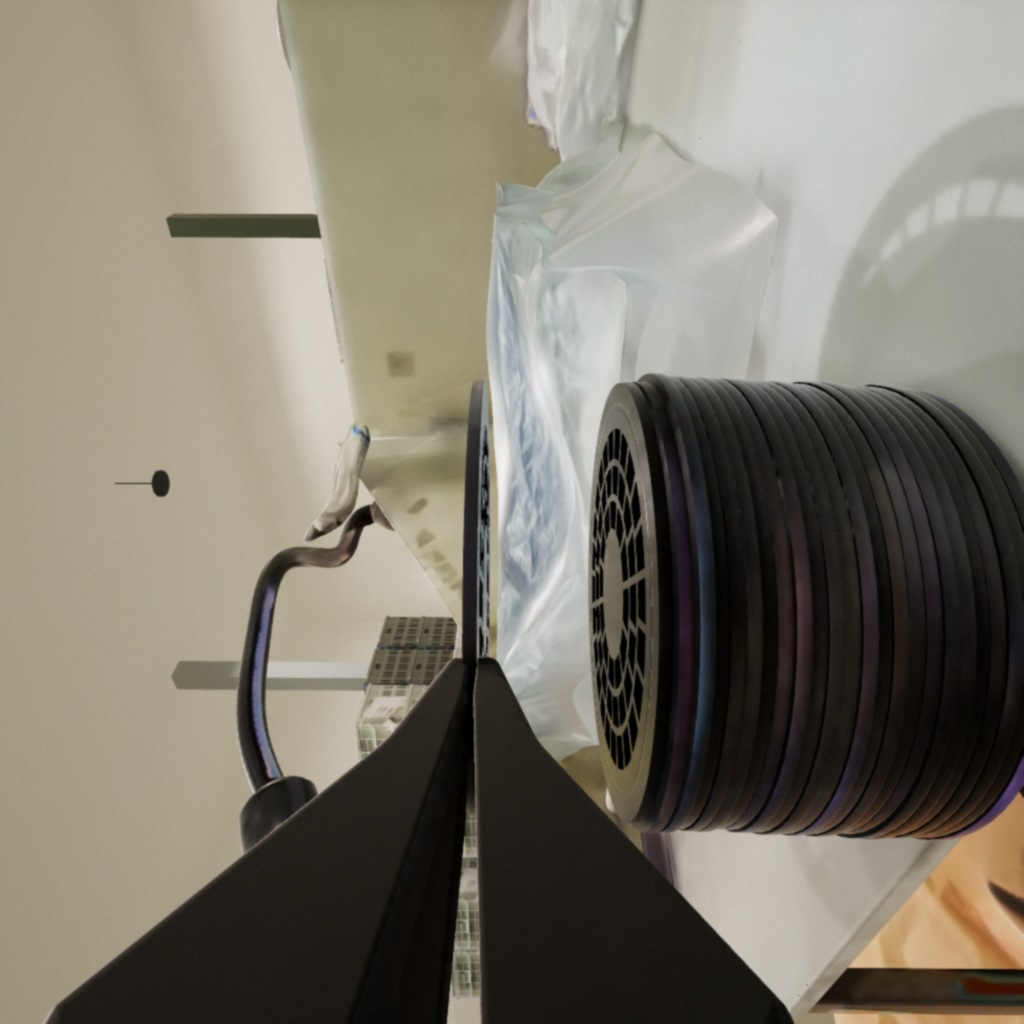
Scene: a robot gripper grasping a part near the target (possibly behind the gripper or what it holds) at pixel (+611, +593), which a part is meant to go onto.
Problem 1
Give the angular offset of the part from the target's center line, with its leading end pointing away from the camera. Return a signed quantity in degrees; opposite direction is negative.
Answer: 1

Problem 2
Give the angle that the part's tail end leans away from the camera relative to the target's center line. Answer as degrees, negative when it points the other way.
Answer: -1

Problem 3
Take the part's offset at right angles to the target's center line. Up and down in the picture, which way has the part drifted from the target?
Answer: Up

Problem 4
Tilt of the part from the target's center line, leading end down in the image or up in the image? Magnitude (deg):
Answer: 0°

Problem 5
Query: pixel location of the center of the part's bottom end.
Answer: (485, 589)

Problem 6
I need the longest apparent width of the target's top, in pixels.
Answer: 441 px

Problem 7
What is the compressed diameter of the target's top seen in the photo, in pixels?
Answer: 70 px

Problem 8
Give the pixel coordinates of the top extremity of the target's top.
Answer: (609, 391)

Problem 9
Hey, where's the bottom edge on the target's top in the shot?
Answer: (614, 811)

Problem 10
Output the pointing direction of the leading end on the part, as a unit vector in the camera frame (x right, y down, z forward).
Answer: [1.00, 0.00, 0.01]

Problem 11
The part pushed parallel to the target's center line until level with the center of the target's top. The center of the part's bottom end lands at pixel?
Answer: (611, 589)

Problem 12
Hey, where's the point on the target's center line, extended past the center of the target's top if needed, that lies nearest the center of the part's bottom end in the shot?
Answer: (485, 592)
